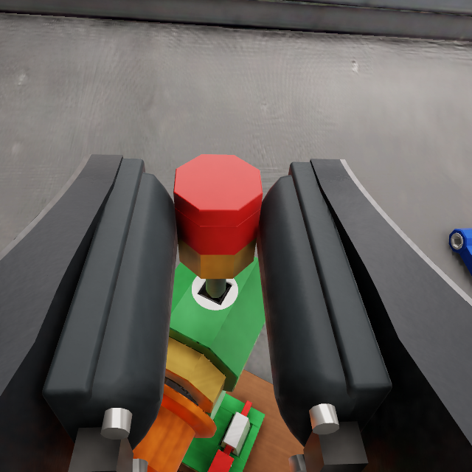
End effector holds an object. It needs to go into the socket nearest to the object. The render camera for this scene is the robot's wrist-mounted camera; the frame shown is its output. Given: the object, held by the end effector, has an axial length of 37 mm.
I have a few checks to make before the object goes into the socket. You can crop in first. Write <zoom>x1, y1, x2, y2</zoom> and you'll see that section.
<zoom>120, 180, 320, 380</zoom>
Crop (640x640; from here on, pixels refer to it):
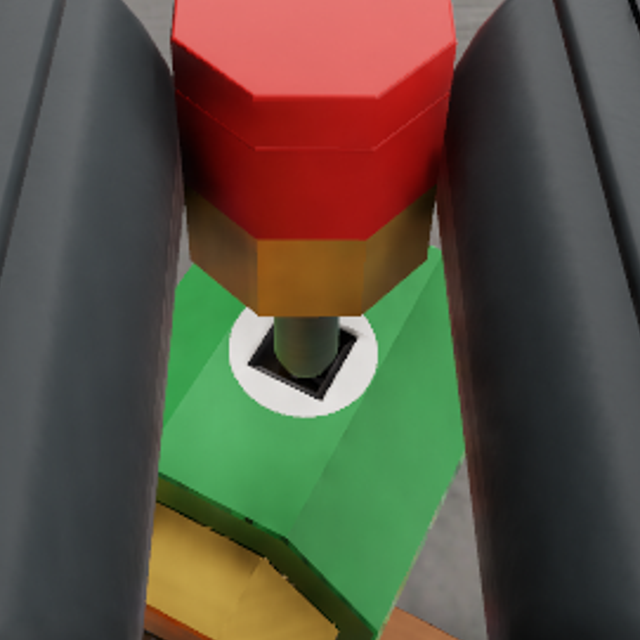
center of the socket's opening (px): (304, 349)
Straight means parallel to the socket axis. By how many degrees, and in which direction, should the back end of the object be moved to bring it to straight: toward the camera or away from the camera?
4°, toward the camera
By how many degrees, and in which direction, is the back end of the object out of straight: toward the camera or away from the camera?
4°, away from the camera
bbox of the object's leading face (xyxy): [276, 336, 334, 385]
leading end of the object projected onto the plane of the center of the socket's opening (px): (299, 405)
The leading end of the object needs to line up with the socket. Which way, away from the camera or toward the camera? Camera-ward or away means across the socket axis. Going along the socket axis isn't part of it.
away
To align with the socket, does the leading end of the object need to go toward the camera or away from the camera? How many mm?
away, 5.5 mm
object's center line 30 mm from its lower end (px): (312, 87)
